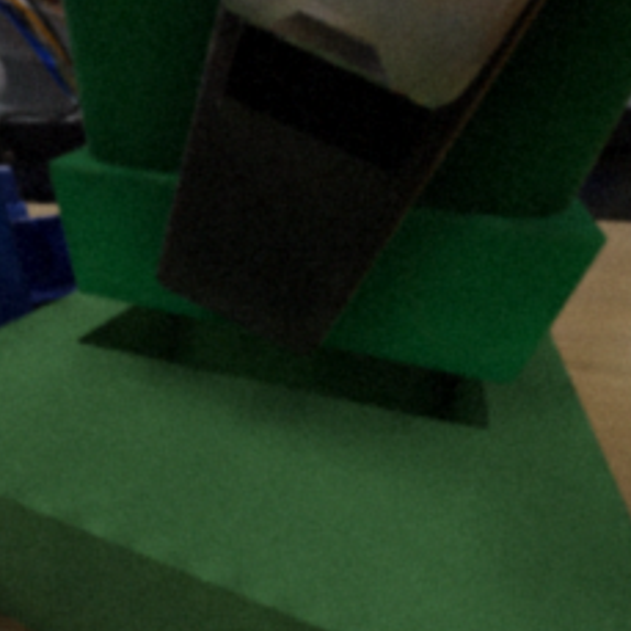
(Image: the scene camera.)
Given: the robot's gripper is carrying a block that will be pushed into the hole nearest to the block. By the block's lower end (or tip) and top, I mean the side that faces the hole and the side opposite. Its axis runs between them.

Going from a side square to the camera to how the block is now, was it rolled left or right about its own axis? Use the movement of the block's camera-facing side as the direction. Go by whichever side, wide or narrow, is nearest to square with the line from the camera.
Left
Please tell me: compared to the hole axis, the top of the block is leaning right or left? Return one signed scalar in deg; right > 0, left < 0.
4
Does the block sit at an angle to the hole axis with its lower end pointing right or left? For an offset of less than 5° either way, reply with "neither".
neither
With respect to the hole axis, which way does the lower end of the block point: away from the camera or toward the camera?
Away
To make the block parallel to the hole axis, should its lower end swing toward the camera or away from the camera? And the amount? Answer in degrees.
10° toward
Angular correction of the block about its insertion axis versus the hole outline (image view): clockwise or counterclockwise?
clockwise
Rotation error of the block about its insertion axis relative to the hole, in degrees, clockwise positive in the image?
-5
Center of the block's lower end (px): [292, 282]
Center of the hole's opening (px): [278, 333]
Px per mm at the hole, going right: 5.6
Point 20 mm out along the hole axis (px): [285, 216]
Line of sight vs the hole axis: 65°
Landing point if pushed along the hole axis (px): [288, 336]
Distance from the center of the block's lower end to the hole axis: 2.0 mm
